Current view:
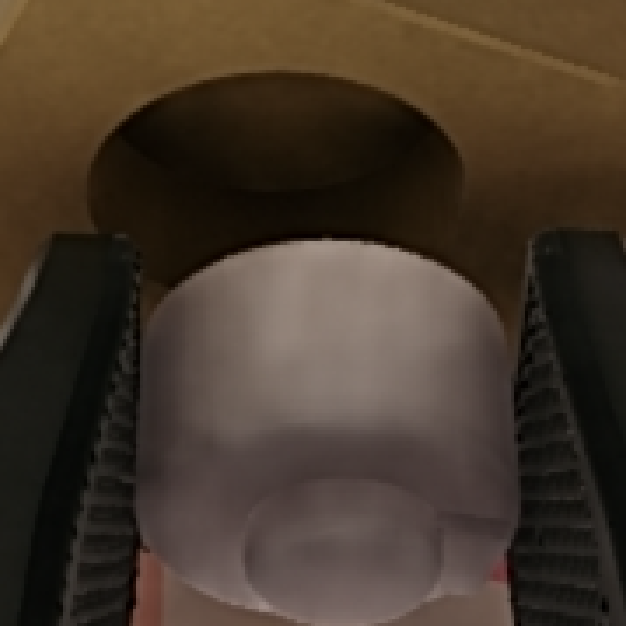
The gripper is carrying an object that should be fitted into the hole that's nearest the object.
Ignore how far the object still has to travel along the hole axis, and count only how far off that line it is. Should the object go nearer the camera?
Yes

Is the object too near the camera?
No

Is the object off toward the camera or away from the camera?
away from the camera

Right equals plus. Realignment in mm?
-3 mm

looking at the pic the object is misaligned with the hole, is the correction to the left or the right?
to the left

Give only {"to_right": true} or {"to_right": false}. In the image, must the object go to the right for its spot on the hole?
{"to_right": false}
